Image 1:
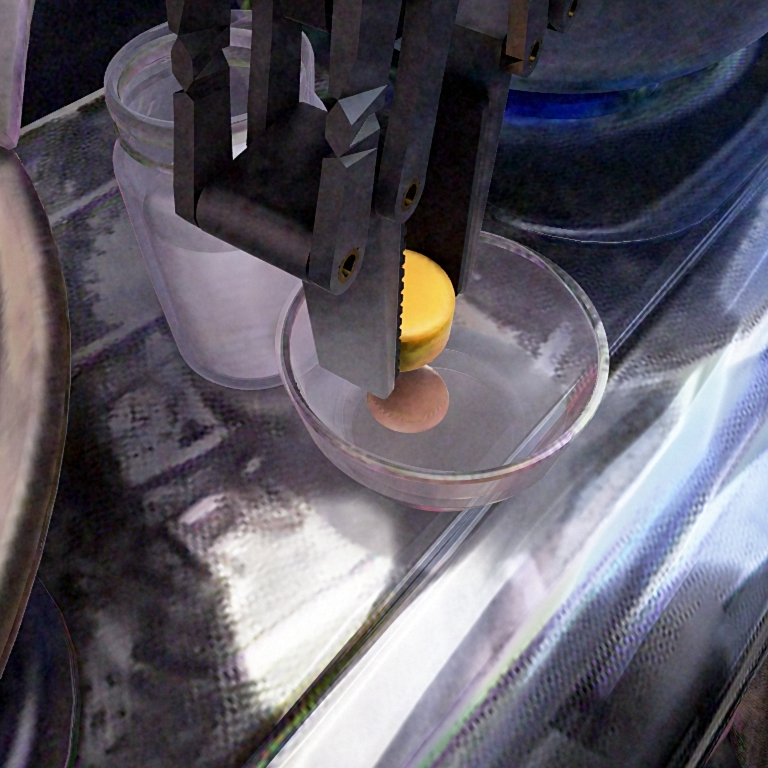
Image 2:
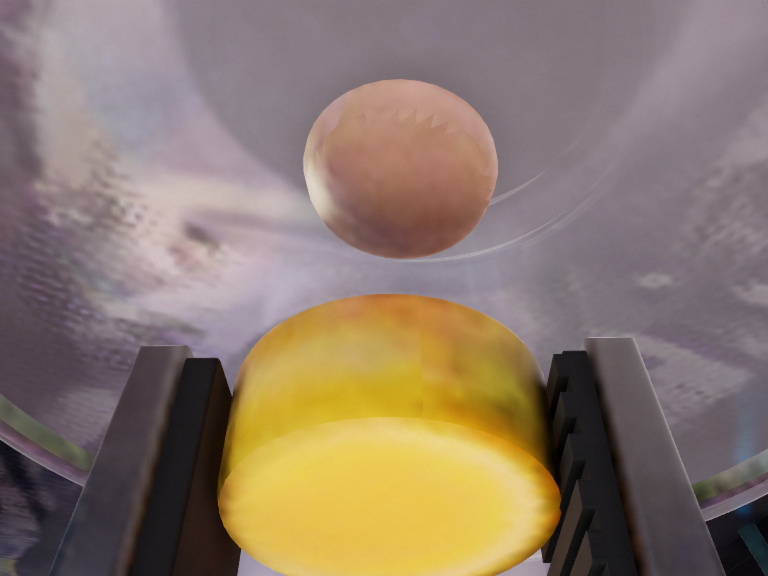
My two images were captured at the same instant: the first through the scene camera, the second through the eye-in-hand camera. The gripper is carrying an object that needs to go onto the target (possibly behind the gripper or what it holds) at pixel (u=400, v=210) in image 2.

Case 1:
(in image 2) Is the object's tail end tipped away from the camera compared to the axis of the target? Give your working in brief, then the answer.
Leading end at [389, 398]
10 mm back along its center line: [386, 481]
If it were straight, that would be at [385, 486]
The difference has a component of 5.1 px towards the camera
At about 4.79 px/mm, that's 5.1 / 4.79 = 1.1 mm
Its tail end leans asin(1.1 / 10) = 6° that way, so its leading end points away from the camera
=> No
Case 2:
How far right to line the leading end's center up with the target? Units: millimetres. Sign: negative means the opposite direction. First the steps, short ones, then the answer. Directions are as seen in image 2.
Leading end at [389, 398], target at [400, 210]
Gap along the axis ≈ 22.7 mm
Pushed straight on, it lands at [396, 244]
Its miss has a component of 3.3 px left
Scale that way ≈ 8.16 px/mm
Offset = 3.3 / 8.16 = 0.4 mm
=> 0.4
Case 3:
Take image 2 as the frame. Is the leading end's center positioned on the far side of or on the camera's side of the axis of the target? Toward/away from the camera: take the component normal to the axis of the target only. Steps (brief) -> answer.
Image 2: leading end at [389, 398], target at [400, 210]
Image 1: leading end at [393, 324], target at [408, 383]
Let g be the gap along the axis, d the offset away from image 2's camera, and s the offset to the right in image 2
s ≈ -0.4 mm
In image 2 it looks 19.6 mm out along the axis: 0.68 g + 0.74 d = 19.6
In image 1 it looks -4.7 mm across the axis (right is positive): -0.85 d - 0.53 s = -4.7
Solving: g = 22.5 mm, d = 5.8 mm
=> Far side
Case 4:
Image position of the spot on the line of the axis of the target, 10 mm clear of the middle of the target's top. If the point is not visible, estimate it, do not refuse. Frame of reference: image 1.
[408, 363]
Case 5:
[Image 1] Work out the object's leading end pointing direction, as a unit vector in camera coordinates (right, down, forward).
[-0.08, 0.54, 0.84]
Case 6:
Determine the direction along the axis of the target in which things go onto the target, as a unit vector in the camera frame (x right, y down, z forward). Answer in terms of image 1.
[0.00, 0.59, 0.81]
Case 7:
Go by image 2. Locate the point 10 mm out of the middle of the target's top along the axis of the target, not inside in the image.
[398, 272]
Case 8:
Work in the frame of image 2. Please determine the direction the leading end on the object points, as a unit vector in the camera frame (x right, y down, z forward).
[0.03, -0.68, 0.74]
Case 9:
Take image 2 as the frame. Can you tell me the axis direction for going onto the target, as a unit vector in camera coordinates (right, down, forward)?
[0.04, -0.75, 0.66]
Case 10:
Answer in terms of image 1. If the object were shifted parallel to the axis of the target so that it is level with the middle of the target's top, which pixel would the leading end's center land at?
[393, 374]
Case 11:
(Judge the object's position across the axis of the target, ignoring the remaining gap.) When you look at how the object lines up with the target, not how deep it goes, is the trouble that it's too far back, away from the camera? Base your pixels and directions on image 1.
Yes
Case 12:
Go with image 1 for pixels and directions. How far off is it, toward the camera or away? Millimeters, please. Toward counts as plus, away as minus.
-3.5 mm
